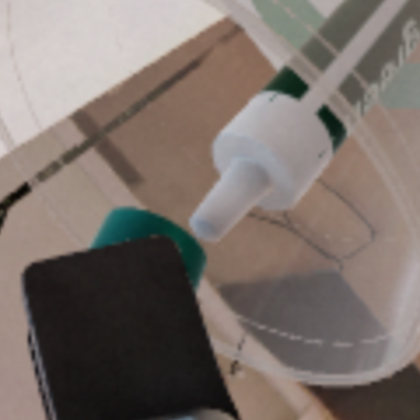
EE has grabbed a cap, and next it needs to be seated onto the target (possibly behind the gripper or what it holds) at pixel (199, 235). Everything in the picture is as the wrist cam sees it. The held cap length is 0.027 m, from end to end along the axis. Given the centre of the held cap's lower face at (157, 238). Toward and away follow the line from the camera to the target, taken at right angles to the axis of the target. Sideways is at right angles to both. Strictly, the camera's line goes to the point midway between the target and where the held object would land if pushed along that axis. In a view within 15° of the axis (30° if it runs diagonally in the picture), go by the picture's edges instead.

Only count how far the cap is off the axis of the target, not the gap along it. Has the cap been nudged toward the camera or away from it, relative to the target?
Toward it
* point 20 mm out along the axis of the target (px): (119, 321)
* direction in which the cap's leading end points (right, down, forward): [0.35, -0.69, 0.63]
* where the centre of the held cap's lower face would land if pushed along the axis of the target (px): (186, 207)
